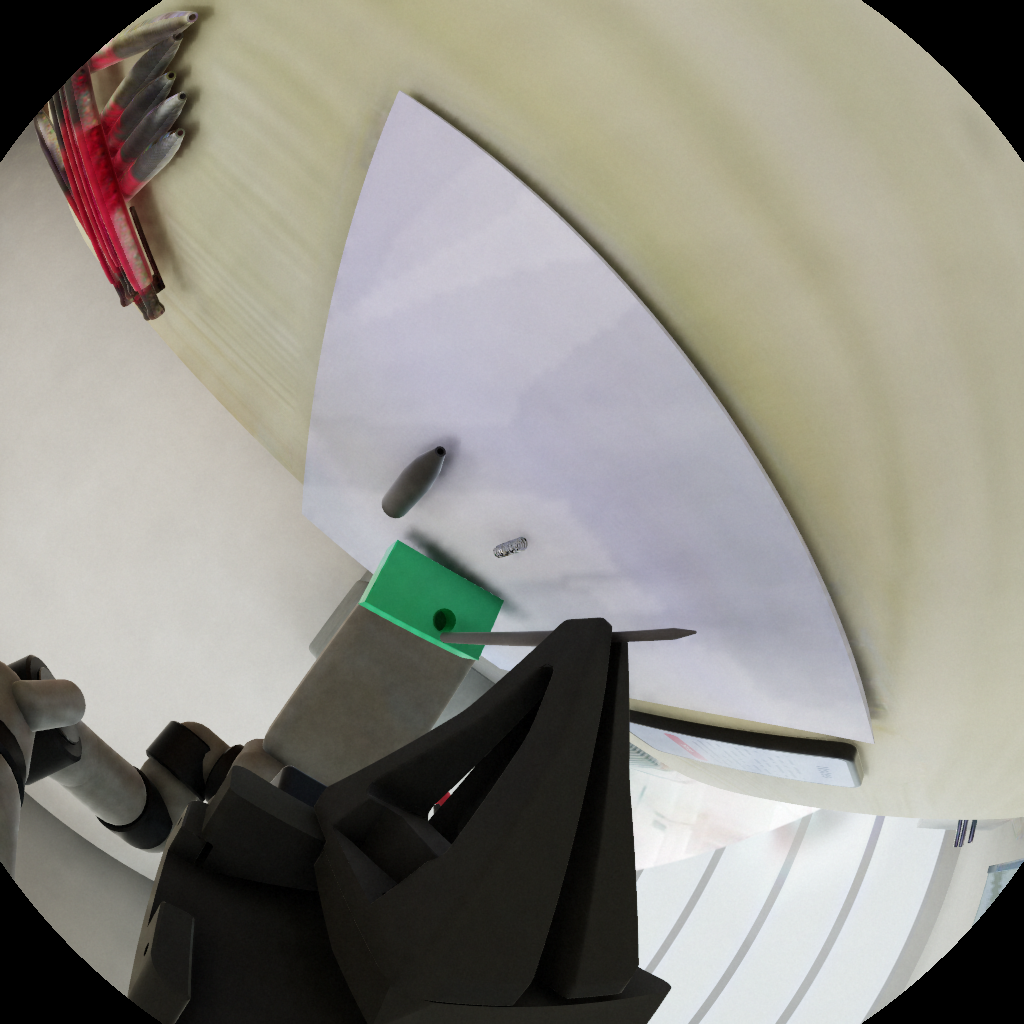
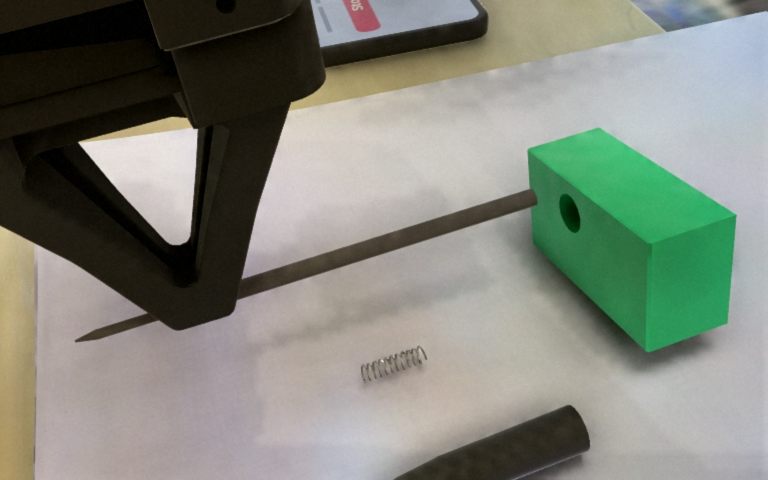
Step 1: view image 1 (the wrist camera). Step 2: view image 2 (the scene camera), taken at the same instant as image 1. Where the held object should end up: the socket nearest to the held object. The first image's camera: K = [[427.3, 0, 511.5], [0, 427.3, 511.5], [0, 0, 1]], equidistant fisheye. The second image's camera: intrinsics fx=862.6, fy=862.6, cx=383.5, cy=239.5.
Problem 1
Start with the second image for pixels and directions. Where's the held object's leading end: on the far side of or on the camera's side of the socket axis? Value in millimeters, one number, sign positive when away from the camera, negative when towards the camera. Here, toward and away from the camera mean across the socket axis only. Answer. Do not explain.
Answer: -3.8
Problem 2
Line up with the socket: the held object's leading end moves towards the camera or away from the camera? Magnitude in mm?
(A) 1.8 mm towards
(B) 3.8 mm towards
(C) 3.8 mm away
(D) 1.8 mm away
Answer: C
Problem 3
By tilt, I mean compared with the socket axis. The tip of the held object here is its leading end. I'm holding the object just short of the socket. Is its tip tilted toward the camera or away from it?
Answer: Toward the camera.
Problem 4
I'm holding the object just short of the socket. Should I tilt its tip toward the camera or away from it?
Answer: Away from the camera.
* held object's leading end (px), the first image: (445, 637)
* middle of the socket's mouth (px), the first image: (444, 620)
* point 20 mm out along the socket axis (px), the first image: (461, 619)
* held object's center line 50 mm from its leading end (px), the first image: (514, 638)
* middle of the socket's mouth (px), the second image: (569, 213)
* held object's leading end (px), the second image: (533, 197)
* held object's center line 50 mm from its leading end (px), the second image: (336, 259)
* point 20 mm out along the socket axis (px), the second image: (497, 236)
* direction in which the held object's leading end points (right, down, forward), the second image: [0.95, -0.30, 0.12]
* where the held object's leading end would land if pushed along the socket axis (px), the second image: (568, 186)
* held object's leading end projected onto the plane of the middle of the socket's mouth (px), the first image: (437, 636)
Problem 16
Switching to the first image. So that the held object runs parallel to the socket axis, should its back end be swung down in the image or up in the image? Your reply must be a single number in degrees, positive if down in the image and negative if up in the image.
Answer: 1
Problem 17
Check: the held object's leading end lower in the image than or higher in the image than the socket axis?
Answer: lower
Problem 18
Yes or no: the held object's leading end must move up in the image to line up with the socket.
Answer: yes
